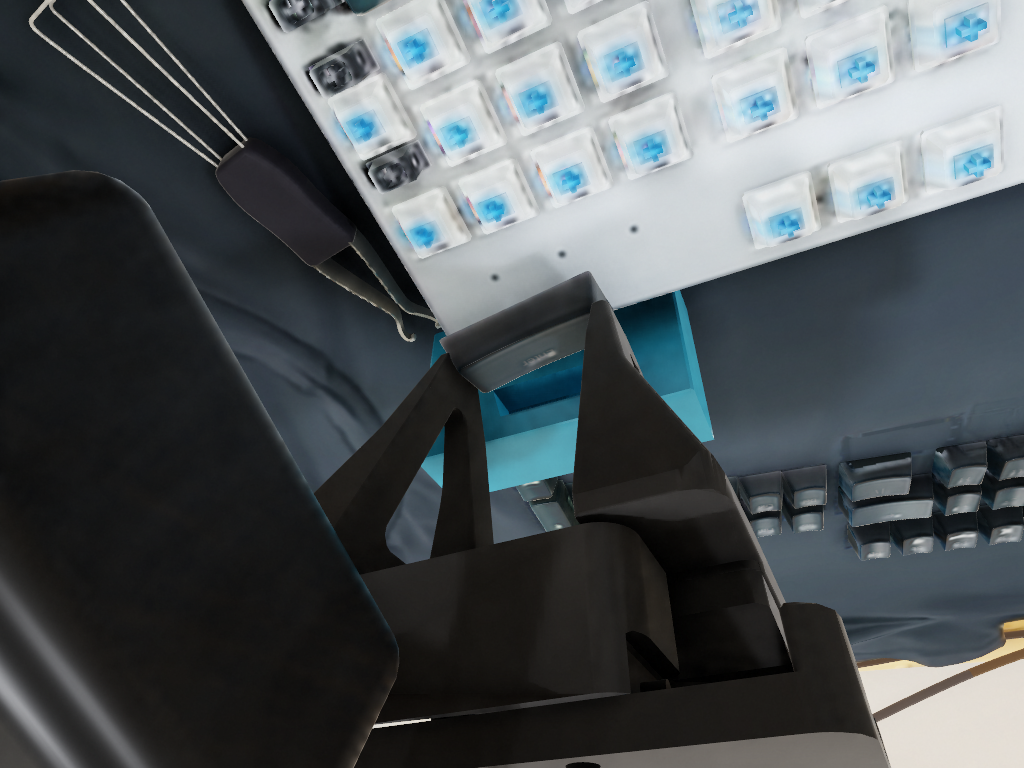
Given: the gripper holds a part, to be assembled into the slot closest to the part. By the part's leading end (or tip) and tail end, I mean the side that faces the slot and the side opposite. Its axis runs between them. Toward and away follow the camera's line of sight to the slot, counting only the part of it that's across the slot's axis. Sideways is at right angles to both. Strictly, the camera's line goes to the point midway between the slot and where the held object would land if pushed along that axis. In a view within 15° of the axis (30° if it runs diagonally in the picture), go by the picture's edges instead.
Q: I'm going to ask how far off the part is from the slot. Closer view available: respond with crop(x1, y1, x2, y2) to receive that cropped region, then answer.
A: crop(430, 220, 760, 550)
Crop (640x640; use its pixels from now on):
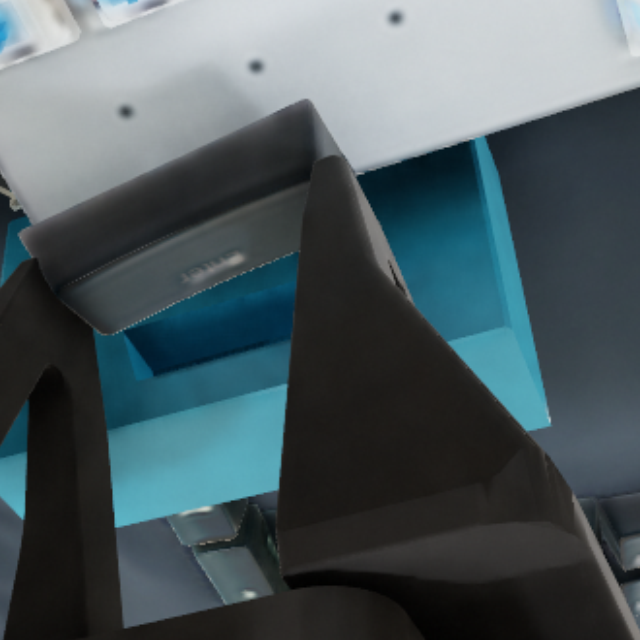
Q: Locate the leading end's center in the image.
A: (221, 264)
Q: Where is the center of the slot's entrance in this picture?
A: (254, 320)
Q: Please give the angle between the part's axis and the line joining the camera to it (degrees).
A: 39
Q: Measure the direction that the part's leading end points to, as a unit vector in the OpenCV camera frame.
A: [0.44, 0.45, 0.78]
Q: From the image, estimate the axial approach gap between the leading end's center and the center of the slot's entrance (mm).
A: 18.0
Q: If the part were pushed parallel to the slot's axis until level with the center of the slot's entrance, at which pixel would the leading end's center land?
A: (271, 344)
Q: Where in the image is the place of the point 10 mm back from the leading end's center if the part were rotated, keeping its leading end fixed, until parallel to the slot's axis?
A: (191, 215)
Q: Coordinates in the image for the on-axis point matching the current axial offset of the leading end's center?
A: (205, 241)
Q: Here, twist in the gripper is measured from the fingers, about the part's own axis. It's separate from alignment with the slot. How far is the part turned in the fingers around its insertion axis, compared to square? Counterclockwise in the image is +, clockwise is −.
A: 7°
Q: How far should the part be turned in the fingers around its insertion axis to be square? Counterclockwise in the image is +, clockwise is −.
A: -7°
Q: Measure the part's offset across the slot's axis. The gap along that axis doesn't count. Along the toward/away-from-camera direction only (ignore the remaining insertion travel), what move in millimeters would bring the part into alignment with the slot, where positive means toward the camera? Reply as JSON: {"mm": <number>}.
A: {"mm": -5.9}
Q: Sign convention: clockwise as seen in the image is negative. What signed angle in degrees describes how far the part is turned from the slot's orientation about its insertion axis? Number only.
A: 7
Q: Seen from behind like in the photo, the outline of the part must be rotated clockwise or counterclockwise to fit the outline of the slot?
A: clockwise
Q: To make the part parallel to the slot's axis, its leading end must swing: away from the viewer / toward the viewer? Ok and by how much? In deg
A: 10° toward
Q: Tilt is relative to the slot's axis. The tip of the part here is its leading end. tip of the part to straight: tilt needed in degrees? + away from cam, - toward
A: -10°
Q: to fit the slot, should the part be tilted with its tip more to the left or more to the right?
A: left
